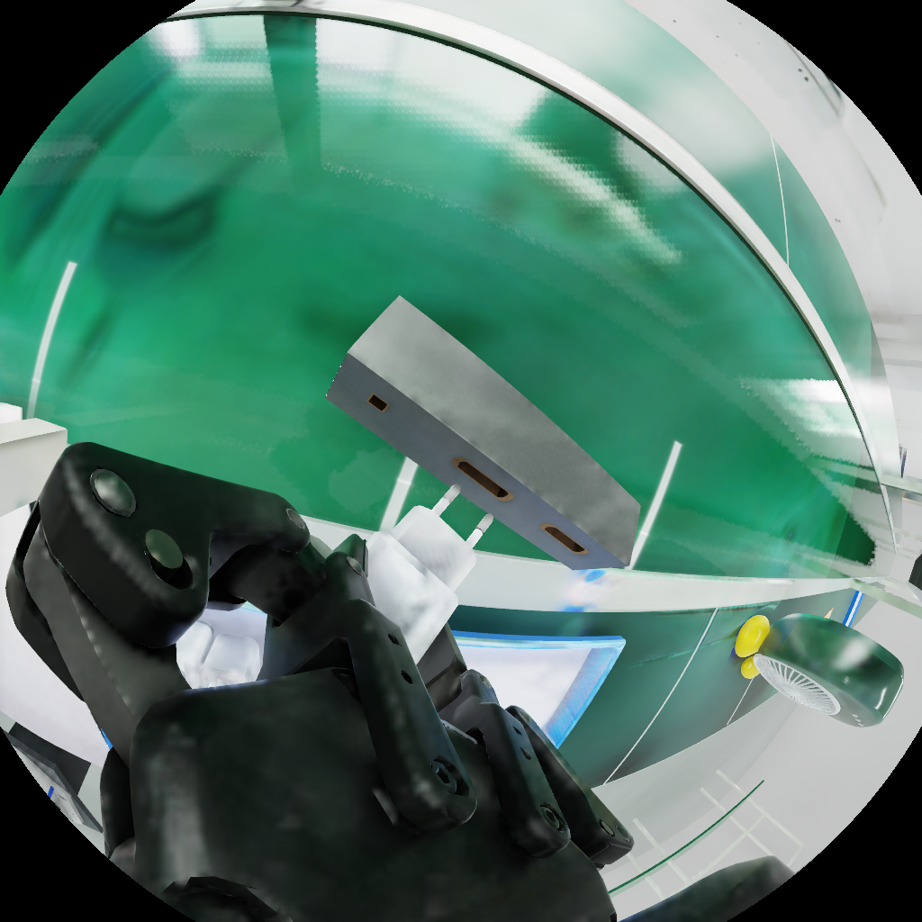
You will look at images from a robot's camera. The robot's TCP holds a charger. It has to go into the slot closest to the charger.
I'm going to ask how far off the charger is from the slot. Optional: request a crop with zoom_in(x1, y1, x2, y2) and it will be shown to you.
zoom_in(330, 400, 610, 680)
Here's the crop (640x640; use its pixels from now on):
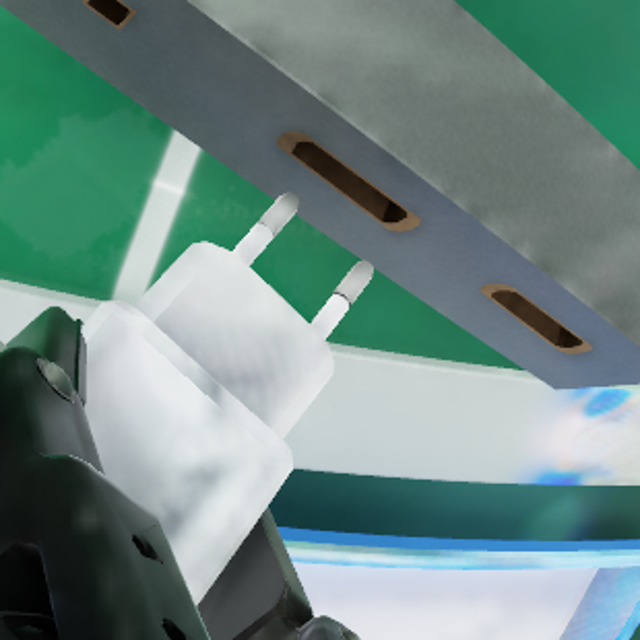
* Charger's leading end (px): (331, 230)
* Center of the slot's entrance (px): (350, 183)
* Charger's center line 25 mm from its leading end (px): (249, 330)
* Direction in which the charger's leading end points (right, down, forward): [0.57, -0.62, 0.53]
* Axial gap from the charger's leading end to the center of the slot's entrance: 10.3 mm
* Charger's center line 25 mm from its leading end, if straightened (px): (277, 351)
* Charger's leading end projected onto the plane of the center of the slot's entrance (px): (351, 184)
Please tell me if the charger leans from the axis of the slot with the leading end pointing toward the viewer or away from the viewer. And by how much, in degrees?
Away, 6 degrees
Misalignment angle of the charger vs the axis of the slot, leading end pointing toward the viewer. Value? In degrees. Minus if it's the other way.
-6
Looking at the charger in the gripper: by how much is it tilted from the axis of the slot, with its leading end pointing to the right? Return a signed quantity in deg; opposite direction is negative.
14
